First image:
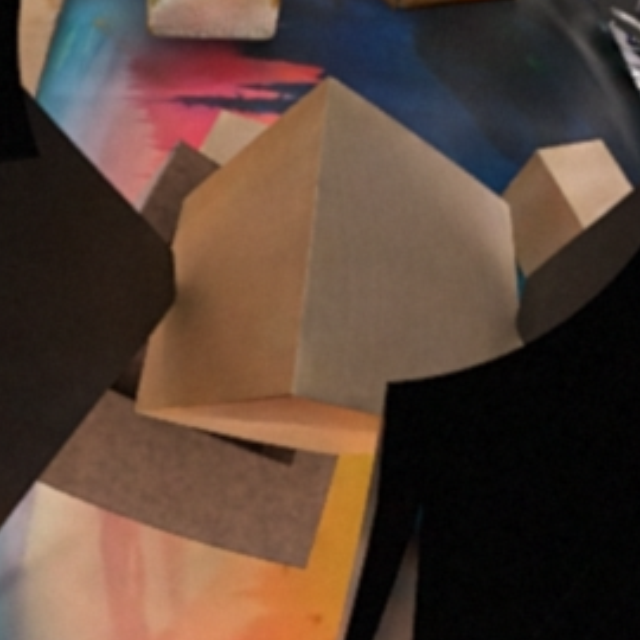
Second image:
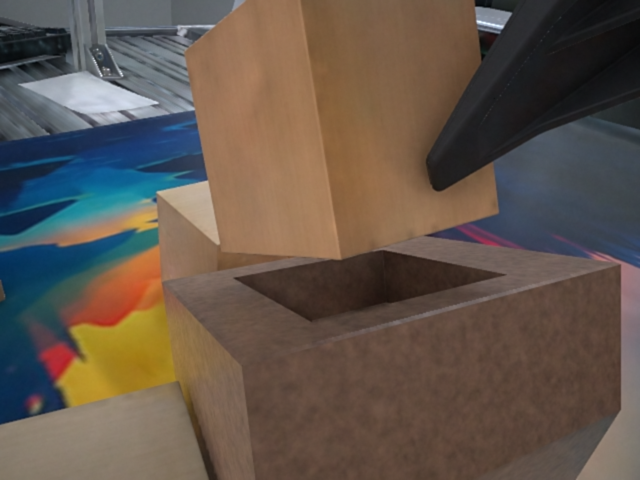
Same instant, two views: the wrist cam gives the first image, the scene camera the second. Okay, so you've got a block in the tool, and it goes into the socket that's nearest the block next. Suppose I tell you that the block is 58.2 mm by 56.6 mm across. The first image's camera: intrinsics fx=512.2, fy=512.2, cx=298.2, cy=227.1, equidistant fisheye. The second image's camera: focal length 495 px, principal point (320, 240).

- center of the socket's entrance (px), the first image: (237, 338)
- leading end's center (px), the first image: (258, 332)
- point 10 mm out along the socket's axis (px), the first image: (253, 333)
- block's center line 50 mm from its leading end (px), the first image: (400, 284)
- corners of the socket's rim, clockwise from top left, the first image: (186, 206), (340, 298), (291, 467), (102, 386)
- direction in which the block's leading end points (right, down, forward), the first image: [-0.60, 0.34, 0.72]
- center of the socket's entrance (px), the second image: (356, 276)
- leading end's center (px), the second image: (353, 234)
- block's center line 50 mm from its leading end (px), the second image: (325, 56)
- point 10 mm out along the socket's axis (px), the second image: (354, 242)
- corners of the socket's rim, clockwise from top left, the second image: (232, 277), (382, 249), (508, 274), (312, 322)
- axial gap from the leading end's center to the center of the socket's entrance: 12.4 mm
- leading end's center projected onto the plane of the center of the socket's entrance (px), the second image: (356, 276)
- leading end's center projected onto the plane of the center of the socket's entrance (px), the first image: (237, 339)
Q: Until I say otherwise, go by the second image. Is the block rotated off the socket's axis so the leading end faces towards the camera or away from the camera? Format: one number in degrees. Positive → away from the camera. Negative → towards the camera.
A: -1
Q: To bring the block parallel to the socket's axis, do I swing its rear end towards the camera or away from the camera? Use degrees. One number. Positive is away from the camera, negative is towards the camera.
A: -1
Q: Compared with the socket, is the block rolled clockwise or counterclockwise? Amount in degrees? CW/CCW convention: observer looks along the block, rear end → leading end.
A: counterclockwise, 10°
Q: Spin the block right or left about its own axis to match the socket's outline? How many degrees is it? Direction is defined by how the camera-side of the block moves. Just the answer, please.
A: left, 10°
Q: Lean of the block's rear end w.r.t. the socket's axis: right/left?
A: left
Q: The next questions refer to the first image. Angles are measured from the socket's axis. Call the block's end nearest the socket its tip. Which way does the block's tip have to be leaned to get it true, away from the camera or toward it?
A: Away
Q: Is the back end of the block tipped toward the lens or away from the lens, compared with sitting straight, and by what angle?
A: Away from the lens, 4°
